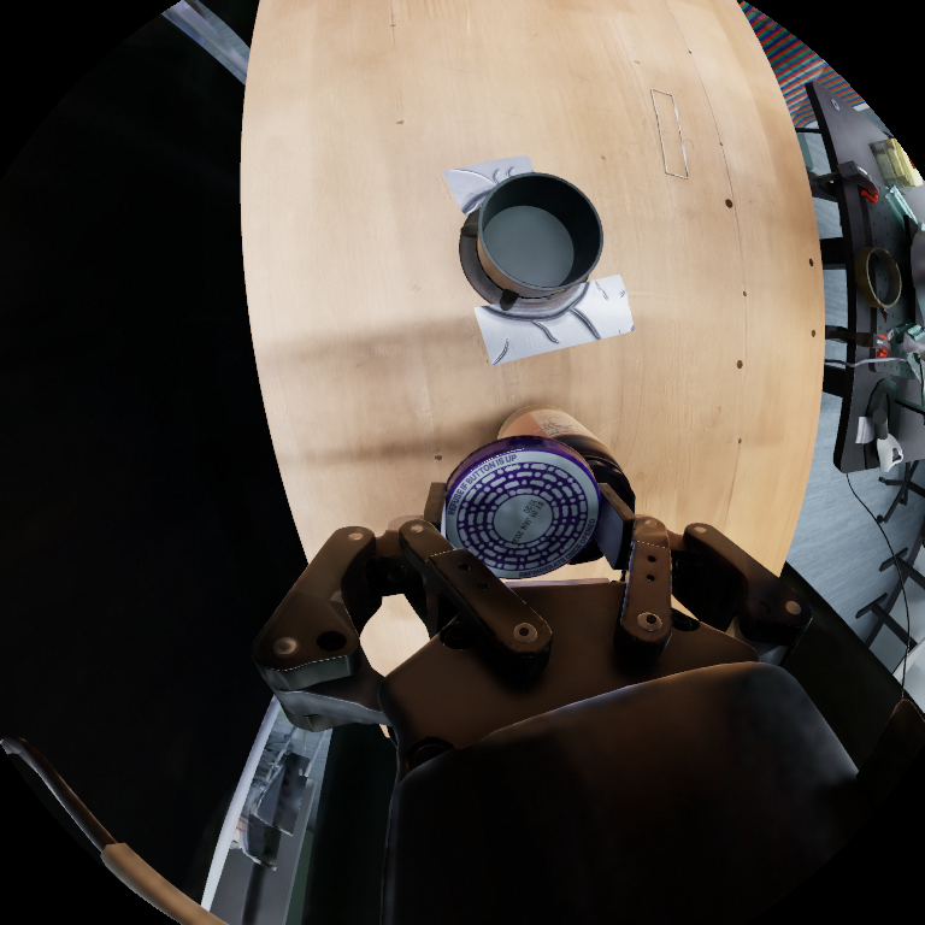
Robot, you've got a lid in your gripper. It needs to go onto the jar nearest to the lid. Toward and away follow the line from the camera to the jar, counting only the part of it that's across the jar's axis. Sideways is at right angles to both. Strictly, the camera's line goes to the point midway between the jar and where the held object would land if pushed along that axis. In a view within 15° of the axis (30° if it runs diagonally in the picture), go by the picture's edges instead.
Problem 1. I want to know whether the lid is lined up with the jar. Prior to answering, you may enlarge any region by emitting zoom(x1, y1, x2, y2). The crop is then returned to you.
zoom(270, 250, 770, 750)
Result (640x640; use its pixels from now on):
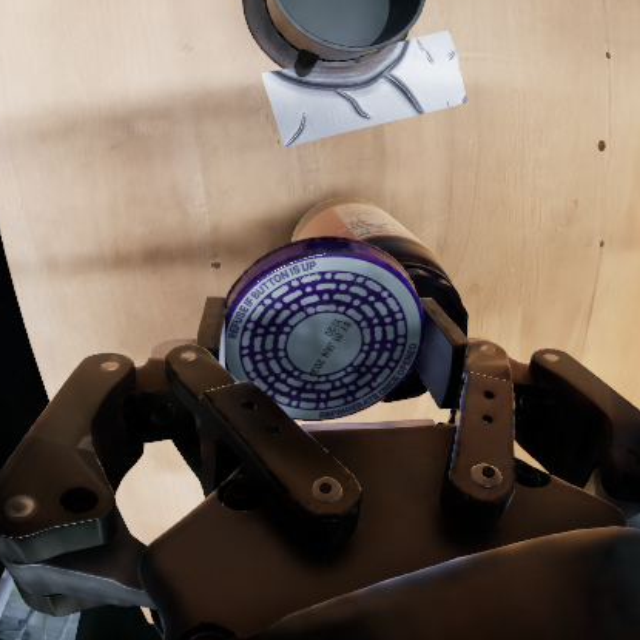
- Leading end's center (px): (321, 330)
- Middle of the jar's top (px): (403, 342)
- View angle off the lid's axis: 35°
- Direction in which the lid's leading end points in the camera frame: [0.00, -0.45, 0.89]
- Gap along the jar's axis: 2.6 cm

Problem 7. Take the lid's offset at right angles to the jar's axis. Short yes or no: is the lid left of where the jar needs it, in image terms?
Yes

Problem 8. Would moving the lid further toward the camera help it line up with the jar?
No

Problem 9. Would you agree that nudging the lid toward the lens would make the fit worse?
Yes

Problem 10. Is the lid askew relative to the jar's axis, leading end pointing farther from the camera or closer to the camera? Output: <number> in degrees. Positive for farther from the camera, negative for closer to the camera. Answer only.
-6

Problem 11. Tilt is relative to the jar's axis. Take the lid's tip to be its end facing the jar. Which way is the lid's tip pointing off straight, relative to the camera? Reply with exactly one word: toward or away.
toward
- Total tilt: 7°
